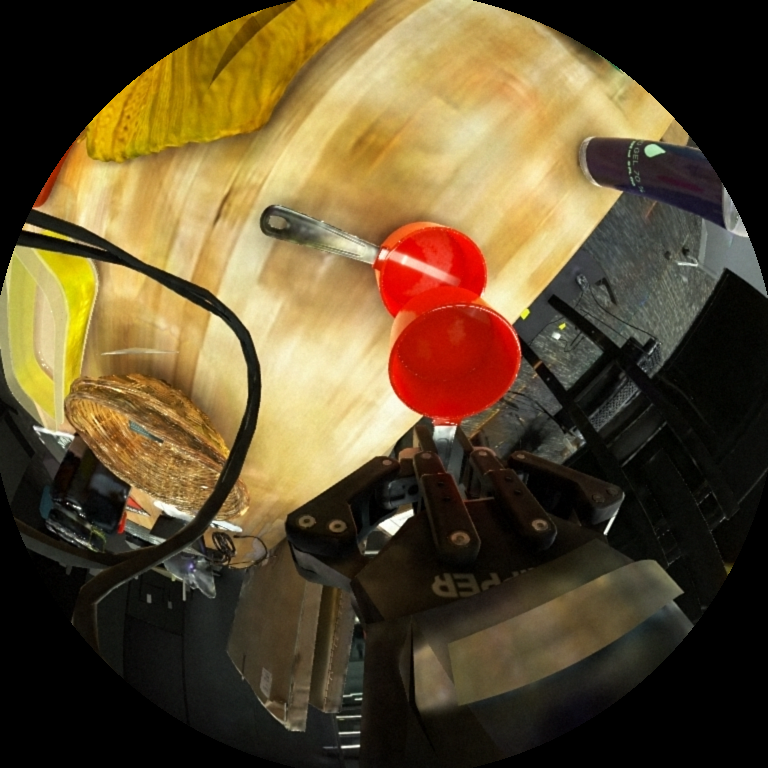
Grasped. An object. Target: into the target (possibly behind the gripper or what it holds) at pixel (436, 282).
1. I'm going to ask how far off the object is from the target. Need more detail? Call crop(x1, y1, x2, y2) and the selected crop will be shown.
crop(300, 170, 560, 430)
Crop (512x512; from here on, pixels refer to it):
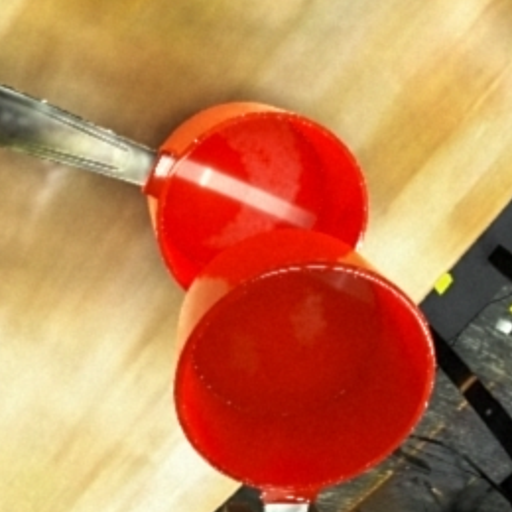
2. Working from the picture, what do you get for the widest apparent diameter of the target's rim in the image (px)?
206 px
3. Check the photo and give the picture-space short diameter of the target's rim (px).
189 px
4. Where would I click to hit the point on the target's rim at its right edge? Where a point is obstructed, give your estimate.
(362, 223)
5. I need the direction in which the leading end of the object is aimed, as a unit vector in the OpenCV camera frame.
[0.00, -0.58, 0.82]
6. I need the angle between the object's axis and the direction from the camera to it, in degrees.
28°
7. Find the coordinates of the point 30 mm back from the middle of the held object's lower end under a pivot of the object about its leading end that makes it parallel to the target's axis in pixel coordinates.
(323, 395)
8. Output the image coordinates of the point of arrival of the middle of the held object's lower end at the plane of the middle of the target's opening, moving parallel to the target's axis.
(249, 272)
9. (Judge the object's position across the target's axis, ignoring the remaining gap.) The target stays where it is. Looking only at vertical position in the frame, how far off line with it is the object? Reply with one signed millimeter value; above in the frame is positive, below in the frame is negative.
-19 mm
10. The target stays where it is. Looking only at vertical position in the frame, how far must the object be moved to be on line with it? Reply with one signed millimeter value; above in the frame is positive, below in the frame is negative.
+19 mm
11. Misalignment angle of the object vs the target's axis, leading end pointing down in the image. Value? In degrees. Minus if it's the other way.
+5
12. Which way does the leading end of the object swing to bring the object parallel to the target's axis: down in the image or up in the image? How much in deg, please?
Up, 5°
